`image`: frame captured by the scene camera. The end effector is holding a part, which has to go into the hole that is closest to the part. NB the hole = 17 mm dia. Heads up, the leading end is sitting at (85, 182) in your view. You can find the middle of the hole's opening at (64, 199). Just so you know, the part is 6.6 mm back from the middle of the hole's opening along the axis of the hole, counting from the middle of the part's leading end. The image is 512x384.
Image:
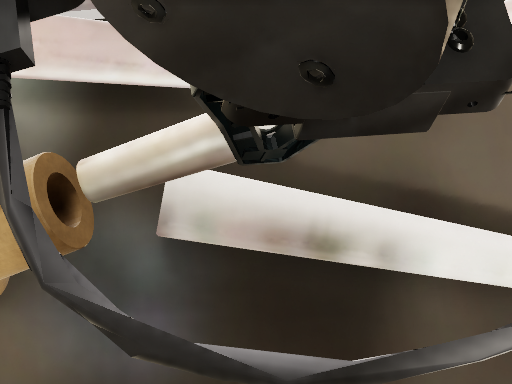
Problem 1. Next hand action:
Swing the part's tail end 3.5° up in the image and 12.0° towards the camera, pivoting on its leading end. Shift the part 2 mm down in the image and 4 mm towards the camera. Then push it straight in.

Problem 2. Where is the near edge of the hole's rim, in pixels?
(50, 205)

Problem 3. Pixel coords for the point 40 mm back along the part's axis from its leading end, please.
(212, 139)

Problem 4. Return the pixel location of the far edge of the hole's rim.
(77, 194)

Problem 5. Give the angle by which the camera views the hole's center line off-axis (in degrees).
60.4°

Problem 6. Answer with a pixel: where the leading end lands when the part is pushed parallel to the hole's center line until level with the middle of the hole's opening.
(66, 189)

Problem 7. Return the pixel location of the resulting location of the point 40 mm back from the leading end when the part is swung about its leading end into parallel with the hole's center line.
(201, 134)
